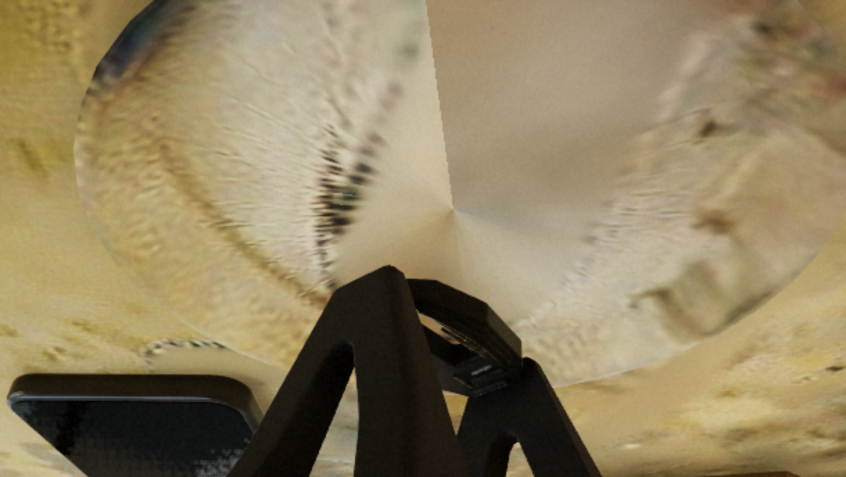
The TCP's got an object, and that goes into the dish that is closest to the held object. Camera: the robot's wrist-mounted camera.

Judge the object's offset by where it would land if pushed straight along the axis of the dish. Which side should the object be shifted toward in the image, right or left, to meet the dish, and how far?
Right, 4 mm
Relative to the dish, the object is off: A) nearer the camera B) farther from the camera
B
